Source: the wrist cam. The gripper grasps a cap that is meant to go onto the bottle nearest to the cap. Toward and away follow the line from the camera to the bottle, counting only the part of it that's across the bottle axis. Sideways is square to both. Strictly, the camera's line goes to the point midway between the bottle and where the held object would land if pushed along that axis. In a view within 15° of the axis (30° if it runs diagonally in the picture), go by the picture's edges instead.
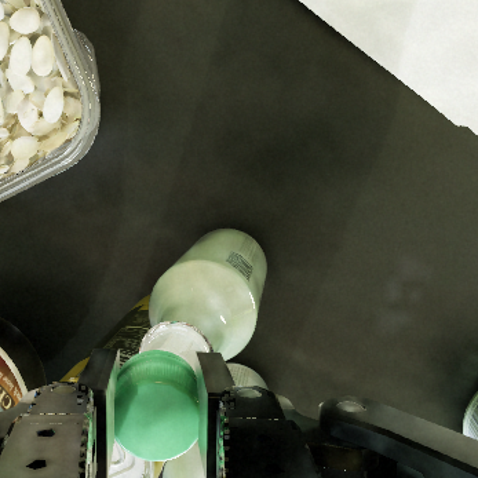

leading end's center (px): [156, 388]
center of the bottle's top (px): [164, 379]
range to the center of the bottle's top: 16.1 cm
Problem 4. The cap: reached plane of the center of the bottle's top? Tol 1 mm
no
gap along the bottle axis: 9.7 mm
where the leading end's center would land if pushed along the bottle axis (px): [164, 374]
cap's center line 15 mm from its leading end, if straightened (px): [142, 413]
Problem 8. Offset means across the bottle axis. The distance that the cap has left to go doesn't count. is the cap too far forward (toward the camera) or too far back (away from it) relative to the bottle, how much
too far forward, 1.5 mm
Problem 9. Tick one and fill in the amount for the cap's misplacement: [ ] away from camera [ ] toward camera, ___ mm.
Toward camera, 1.5 mm
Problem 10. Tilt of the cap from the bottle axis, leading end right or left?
left
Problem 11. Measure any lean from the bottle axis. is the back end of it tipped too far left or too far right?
right
